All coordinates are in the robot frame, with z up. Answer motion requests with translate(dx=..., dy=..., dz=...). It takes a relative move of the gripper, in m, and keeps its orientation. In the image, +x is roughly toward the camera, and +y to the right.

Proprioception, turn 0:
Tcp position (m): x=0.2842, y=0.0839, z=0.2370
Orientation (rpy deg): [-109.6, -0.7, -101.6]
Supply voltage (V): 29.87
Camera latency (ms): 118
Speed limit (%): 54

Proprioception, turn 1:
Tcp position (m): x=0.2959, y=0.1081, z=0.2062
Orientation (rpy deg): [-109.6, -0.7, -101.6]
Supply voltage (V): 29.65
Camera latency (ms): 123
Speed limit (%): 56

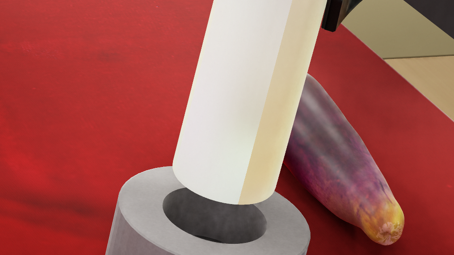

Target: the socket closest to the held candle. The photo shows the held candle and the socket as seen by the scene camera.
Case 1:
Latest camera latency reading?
123 ms

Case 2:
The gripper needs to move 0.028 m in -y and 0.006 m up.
translate(dx=0.0000, dy=-0.0280, dz=0.0060)

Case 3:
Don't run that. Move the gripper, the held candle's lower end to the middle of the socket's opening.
translate(dx=0.0031, dy=0.0001, dz=-0.0177)
